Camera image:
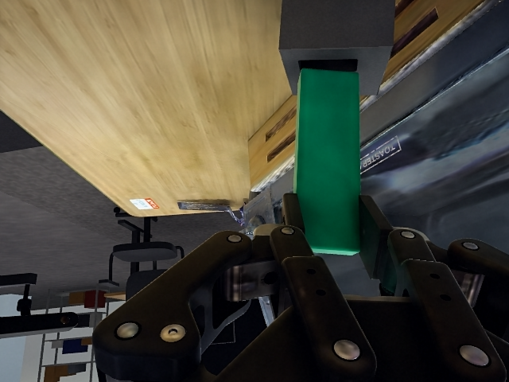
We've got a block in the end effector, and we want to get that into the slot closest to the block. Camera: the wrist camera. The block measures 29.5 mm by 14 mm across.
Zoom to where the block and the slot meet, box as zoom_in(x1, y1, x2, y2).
zoom_in(209, 0, 509, 300)
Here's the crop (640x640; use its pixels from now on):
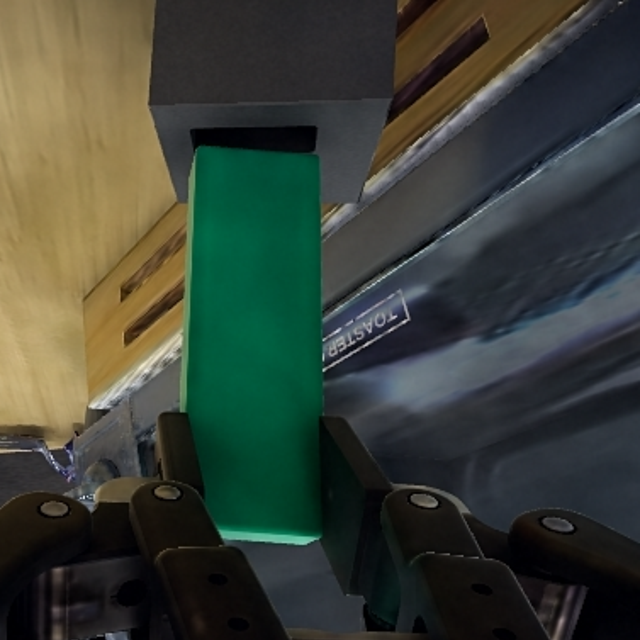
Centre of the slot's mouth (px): [253, 140]
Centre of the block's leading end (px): [252, 164]
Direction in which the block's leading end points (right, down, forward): [0.07, -0.96, 0.29]
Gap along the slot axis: 7.8 mm
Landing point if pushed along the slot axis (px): [254, 134]
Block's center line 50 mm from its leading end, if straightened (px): [240, 367]
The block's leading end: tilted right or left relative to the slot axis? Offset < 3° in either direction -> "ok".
ok
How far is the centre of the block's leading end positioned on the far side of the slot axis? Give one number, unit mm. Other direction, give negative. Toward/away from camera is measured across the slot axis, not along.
-3.8
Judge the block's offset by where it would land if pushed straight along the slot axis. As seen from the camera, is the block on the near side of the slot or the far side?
near
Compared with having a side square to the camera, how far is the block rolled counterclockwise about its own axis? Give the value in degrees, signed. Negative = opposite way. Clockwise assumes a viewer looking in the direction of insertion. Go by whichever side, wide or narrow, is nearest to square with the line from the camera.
-12
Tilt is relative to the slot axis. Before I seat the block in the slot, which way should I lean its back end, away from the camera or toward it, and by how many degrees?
Away from the camera, by 11 degrees.
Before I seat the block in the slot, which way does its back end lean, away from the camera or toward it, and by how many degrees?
Toward the camera, by 11 degrees.
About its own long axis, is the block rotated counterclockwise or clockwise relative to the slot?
Clockwise
